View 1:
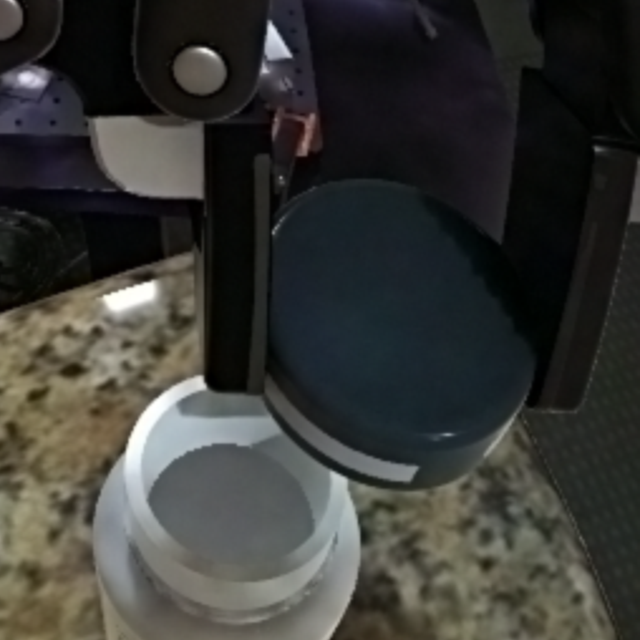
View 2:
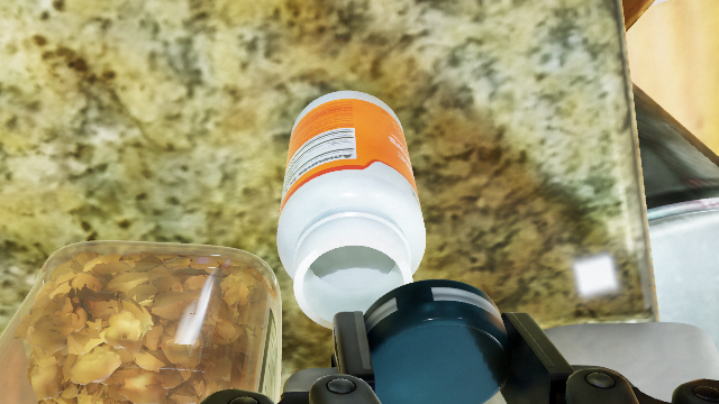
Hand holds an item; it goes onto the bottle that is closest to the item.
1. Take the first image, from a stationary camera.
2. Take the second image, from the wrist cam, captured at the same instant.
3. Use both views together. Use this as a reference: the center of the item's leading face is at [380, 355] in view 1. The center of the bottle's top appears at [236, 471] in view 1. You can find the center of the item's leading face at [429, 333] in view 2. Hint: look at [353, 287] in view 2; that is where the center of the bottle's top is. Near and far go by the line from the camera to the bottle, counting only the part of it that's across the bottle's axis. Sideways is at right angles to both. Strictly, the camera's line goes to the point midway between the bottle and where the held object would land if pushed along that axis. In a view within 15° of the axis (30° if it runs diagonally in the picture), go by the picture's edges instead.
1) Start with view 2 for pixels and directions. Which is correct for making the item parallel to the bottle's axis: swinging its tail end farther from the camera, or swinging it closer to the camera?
Closer
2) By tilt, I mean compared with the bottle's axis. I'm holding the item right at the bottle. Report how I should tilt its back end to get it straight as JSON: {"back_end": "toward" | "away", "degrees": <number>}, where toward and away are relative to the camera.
{"back_end": "toward", "degrees": 4}
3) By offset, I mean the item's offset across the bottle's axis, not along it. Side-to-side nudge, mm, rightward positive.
-20.0 mm
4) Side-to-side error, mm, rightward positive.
20.0 mm
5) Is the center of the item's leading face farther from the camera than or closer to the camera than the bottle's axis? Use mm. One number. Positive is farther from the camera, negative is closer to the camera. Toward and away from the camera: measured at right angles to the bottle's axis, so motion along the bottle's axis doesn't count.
-1.8
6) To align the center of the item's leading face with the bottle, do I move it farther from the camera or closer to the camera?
Farther
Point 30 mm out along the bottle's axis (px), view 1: [247, 359]
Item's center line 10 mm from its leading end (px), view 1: [394, 313]
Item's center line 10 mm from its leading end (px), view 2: [434, 361]
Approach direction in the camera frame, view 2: [-0.03, -0.51, 0.86]
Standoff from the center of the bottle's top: 25.3 mm
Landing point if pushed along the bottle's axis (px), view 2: [418, 275]
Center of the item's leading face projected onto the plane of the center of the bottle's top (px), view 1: [352, 449]
